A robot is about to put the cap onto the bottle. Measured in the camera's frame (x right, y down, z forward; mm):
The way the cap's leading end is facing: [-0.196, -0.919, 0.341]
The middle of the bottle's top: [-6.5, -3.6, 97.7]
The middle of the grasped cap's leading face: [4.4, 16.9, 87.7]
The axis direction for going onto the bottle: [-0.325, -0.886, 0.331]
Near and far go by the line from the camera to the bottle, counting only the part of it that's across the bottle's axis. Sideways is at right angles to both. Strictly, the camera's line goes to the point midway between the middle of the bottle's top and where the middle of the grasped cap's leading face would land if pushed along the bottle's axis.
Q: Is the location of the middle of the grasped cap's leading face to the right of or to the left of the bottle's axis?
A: Right
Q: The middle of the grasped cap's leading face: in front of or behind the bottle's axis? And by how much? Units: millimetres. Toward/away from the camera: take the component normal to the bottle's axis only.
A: 1.9 mm in front
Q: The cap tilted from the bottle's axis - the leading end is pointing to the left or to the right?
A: Right
